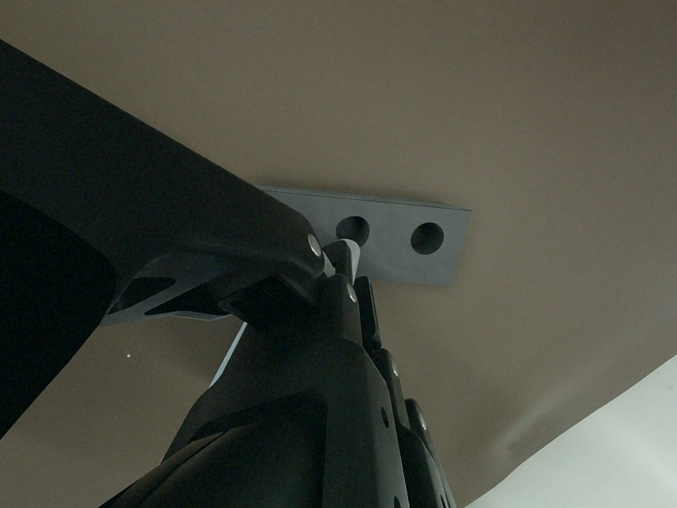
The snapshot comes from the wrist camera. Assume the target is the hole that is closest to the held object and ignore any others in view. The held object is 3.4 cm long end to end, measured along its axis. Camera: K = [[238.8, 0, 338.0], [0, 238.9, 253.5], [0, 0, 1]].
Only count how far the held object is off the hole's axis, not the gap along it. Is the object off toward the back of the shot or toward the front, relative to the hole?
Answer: Toward the back
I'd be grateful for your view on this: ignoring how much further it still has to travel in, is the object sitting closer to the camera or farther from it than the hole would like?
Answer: farther
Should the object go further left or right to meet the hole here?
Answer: right
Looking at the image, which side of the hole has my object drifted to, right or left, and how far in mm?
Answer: Left, 7.1 mm
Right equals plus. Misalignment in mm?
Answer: -7.1 mm
